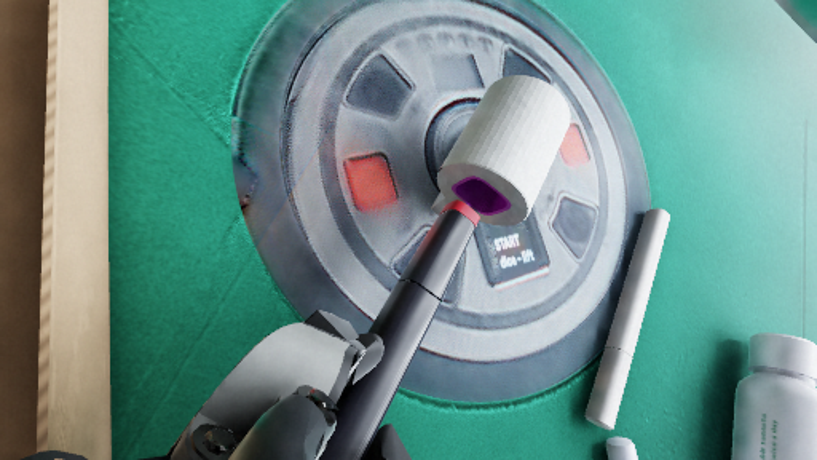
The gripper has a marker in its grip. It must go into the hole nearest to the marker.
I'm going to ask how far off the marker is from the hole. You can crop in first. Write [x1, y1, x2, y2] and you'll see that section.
[390, 140, 590, 340]
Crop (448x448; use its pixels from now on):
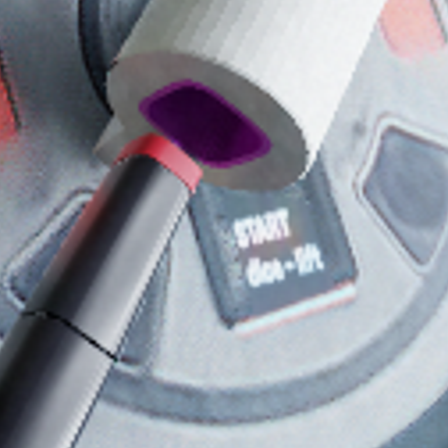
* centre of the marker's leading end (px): (163, 157)
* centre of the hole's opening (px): (203, 126)
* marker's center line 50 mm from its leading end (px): (25, 415)
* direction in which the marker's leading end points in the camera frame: [0.47, -0.79, 0.40]
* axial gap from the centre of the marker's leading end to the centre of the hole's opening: 9.9 mm
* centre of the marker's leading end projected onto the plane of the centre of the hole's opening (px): (187, 113)
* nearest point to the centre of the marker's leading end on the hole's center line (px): (180, 170)
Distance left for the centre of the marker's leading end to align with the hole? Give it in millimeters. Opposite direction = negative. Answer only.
-3.6
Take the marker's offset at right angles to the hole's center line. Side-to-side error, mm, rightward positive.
-3.6 mm
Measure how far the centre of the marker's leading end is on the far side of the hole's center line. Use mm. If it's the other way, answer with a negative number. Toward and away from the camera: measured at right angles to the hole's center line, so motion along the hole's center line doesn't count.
-1.7
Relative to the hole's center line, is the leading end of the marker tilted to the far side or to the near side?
far side
